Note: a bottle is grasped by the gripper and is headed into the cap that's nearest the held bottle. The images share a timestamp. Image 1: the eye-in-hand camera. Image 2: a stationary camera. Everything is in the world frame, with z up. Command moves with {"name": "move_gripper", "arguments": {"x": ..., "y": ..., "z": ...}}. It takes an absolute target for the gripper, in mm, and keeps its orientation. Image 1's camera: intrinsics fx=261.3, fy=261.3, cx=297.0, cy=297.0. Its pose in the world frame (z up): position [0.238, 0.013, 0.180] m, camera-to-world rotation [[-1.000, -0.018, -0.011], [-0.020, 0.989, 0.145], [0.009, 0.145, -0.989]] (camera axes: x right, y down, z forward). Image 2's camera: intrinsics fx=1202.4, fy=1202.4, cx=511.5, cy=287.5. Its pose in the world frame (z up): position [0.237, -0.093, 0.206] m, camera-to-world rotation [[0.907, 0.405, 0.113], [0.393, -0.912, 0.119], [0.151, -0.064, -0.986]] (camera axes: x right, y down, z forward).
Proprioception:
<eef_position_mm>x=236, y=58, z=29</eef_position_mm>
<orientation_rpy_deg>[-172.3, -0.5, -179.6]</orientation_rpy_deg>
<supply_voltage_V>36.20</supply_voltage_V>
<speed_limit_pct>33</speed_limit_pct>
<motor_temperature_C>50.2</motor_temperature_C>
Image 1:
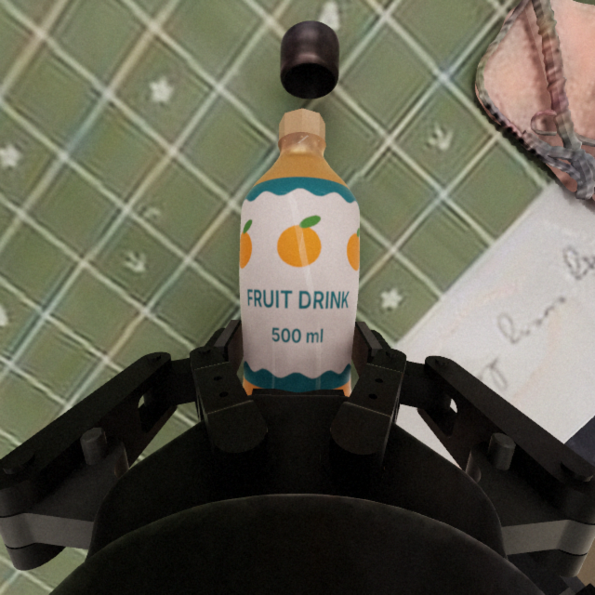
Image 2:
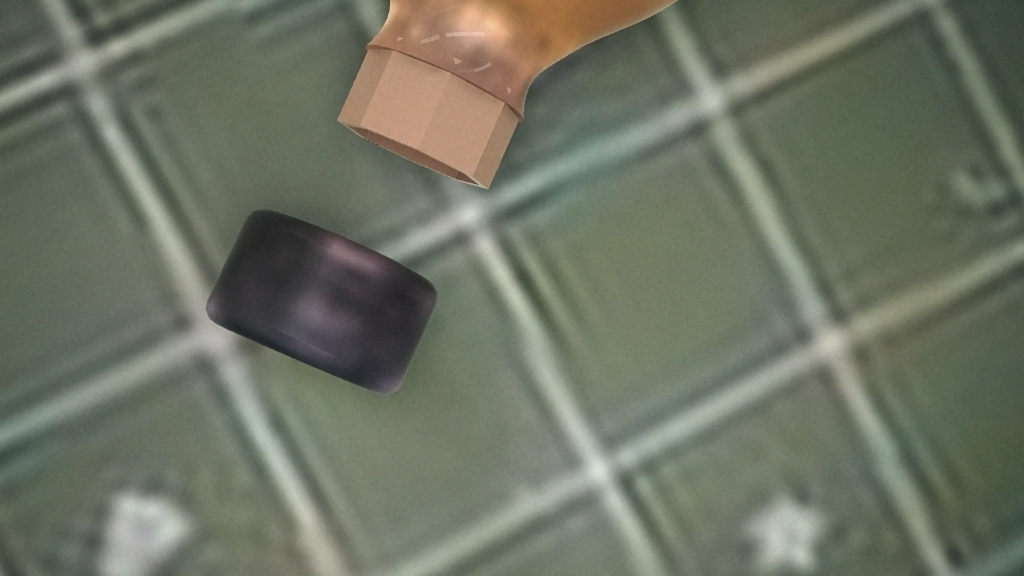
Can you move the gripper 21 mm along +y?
{"name": "move_gripper", "arguments": {"x": 236, "y": 79, "z": 29}}
